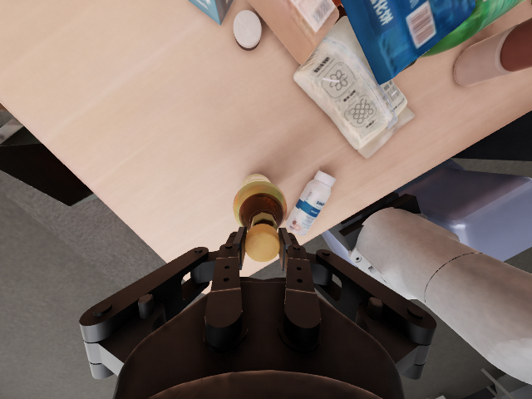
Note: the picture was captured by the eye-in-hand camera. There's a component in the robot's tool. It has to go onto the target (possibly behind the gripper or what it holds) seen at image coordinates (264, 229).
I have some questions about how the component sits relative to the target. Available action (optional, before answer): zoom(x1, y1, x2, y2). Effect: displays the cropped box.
zoom(210, 190, 310, 290)
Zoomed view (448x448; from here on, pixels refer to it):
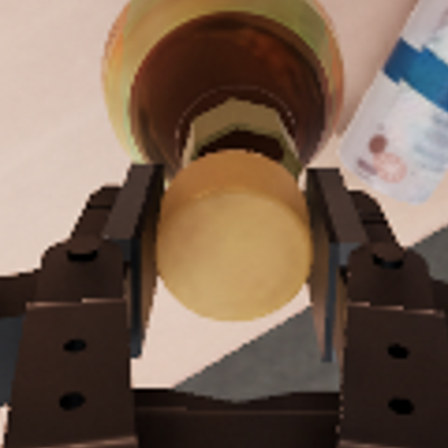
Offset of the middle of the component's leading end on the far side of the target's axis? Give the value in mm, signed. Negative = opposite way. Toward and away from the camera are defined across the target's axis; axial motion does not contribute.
7.1
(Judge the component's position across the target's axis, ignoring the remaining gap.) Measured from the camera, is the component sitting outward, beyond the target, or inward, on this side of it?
Outward
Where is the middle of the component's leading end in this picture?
(233, 214)
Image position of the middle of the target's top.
(243, 177)
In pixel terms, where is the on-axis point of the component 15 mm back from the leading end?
(233, 255)
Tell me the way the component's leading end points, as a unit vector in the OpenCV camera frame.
[-0.02, -0.30, 0.95]
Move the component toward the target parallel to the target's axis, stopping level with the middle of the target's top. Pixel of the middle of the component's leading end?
(233, 209)
